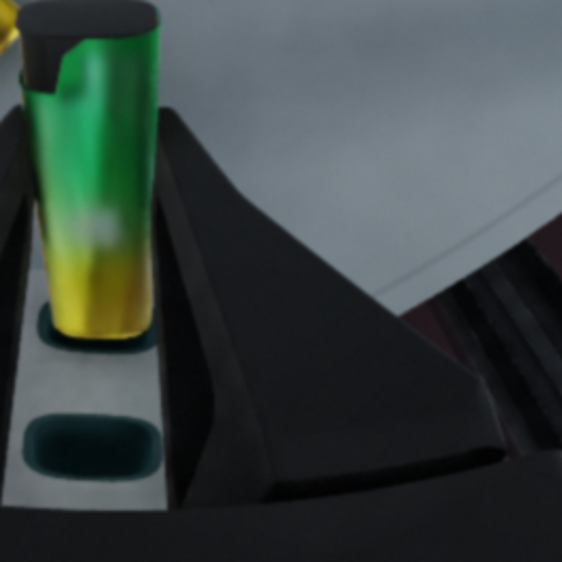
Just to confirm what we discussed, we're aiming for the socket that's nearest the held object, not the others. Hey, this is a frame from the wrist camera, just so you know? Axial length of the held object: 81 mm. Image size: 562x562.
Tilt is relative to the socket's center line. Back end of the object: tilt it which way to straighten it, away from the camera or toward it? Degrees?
Away from the camera, 2°

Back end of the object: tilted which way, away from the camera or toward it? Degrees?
Toward the camera, 2°

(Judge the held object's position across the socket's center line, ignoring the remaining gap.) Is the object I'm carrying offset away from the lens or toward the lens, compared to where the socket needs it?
It's offset toward the lens.

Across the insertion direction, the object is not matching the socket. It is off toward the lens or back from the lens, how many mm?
Toward the lens, 4.2 mm.

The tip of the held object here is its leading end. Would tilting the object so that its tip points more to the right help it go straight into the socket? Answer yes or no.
no
